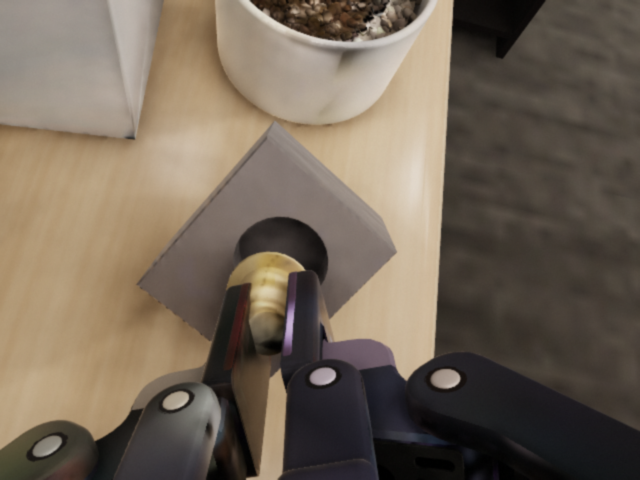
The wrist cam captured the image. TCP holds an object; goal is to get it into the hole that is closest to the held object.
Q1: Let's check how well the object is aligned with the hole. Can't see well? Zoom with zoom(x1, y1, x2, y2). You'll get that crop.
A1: zoom(160, 160, 400, 400)
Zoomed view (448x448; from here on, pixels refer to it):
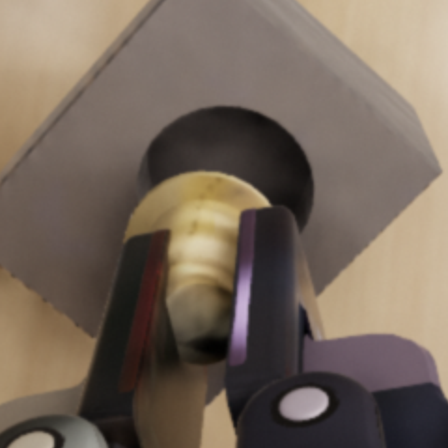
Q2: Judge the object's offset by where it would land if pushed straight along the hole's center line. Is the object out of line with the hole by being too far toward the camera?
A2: No
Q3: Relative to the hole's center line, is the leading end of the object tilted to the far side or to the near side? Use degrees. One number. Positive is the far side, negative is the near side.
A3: +1
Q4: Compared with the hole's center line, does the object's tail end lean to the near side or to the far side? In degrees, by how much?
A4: 1° to the near side
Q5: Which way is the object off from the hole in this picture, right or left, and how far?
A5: Left, 1.6 mm
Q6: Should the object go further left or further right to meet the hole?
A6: right
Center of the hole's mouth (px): (225, 191)
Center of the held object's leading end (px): (205, 247)
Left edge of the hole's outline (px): (136, 178)
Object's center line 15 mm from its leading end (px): (197, 294)
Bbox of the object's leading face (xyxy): [125, 171, 284, 319]
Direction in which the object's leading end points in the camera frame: [-0.02, -0.29, 0.96]
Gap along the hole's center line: 3.9 mm
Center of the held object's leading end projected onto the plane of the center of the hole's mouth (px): (206, 235)
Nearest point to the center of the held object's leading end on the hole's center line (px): (224, 201)
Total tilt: 1°
